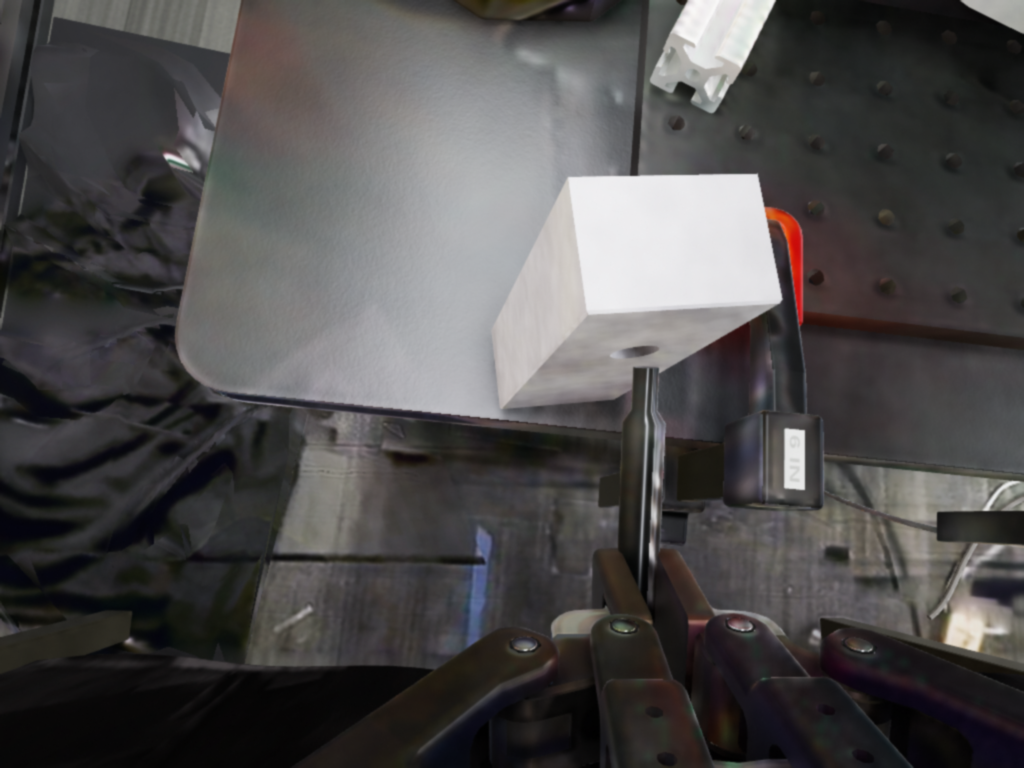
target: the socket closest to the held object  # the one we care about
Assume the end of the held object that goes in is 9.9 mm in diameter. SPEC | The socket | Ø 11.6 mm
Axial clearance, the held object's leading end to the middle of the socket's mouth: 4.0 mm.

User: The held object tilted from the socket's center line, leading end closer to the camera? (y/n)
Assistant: yes

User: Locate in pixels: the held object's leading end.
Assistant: (646, 367)

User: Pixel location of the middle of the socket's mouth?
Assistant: (634, 352)

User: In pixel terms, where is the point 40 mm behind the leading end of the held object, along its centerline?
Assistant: (639, 533)

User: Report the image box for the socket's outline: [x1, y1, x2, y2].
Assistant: [610, 345, 659, 358]

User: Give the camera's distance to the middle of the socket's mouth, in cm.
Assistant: 16.1 cm

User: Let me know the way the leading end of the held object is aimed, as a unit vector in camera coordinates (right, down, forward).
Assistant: [0.02, -0.99, -0.10]

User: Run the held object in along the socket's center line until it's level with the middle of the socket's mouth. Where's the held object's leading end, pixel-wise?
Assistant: (643, 350)

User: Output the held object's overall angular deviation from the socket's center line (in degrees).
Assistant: 19 degrees
